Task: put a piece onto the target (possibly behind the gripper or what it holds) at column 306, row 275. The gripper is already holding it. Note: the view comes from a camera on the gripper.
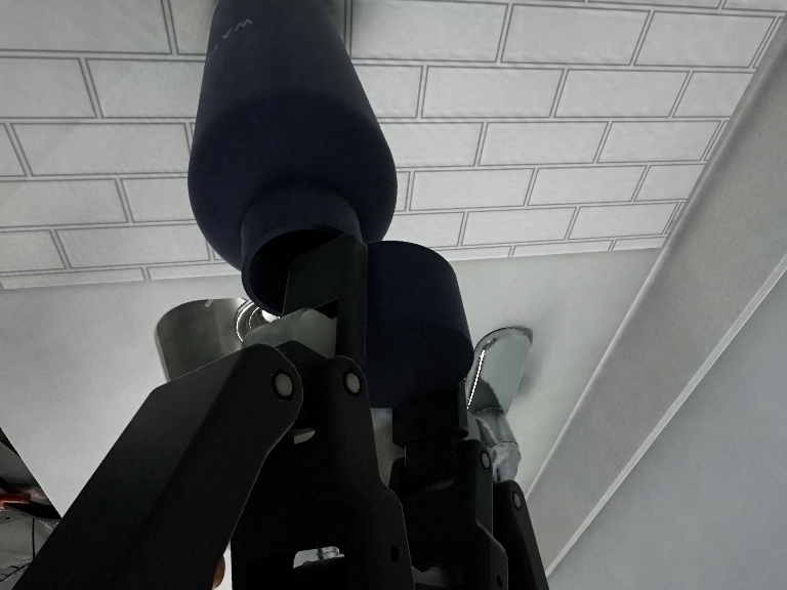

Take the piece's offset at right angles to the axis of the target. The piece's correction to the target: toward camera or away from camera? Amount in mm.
Toward camera, 5 mm.

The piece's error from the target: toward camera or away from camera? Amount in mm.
Away from camera, 5 mm.

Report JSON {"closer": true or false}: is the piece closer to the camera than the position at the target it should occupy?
{"closer": false}

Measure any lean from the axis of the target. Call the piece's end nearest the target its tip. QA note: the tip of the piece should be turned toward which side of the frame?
Left

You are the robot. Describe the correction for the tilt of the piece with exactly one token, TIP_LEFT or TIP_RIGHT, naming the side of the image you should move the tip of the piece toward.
TIP_LEFT

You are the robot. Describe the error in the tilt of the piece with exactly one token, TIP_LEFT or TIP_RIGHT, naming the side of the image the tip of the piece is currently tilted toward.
TIP_RIGHT

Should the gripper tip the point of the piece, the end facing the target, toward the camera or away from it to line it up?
Away from it

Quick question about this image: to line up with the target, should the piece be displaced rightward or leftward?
It should be displaced leftward.

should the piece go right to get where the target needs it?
no
